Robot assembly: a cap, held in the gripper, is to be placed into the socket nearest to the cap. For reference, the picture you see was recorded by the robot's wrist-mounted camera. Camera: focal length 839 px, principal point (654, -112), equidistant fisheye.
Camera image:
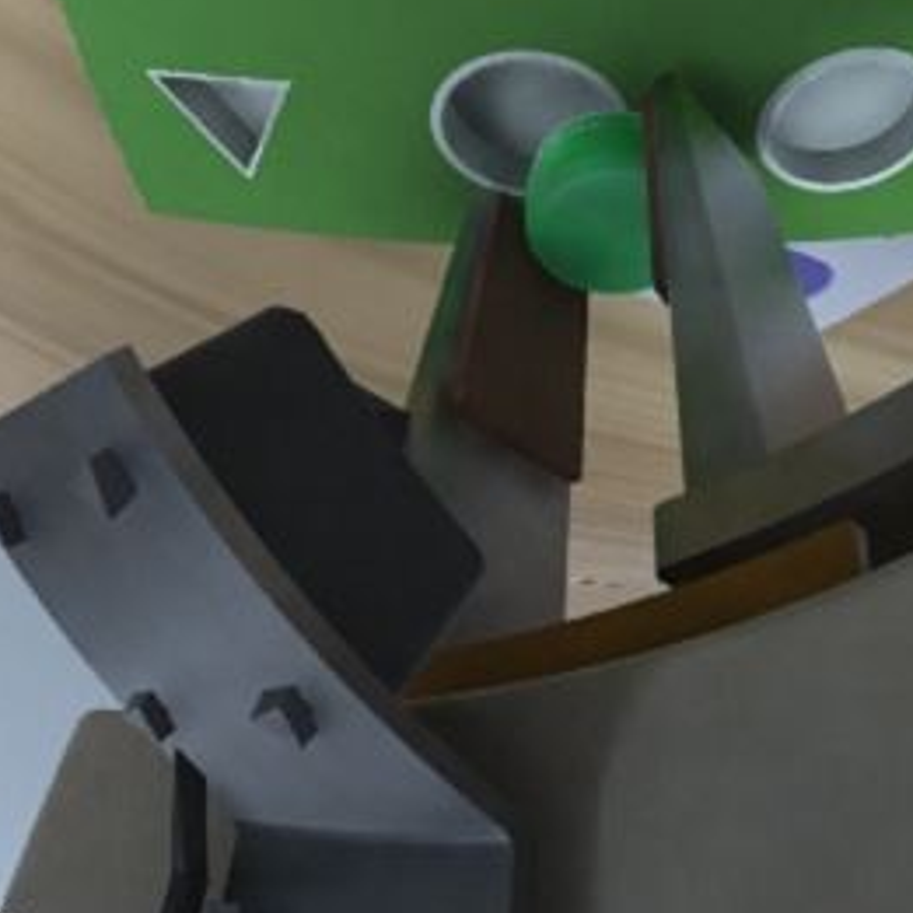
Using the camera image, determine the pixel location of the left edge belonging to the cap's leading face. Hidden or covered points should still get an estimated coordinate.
(531, 175)
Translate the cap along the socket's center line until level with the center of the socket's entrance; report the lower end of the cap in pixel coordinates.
(614, 166)
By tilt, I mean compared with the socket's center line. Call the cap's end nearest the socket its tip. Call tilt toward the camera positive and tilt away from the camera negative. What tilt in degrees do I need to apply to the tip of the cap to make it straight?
+10°
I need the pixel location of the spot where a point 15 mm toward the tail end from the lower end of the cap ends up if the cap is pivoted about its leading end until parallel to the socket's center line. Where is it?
(616, 245)
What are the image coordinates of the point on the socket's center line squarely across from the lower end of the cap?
(528, 143)
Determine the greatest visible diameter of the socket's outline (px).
180 px
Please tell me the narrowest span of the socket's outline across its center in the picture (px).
129 px
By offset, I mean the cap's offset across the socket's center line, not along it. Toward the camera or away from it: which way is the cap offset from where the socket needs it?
Away
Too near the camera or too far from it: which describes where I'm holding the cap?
Too far from it.
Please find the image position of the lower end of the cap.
(614, 179)
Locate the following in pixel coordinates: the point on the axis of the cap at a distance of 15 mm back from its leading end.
(616, 234)
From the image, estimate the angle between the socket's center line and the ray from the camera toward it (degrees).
43°
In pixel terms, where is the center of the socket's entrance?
(530, 129)
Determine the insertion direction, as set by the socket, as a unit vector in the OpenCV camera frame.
[-0.05, -0.45, 0.89]
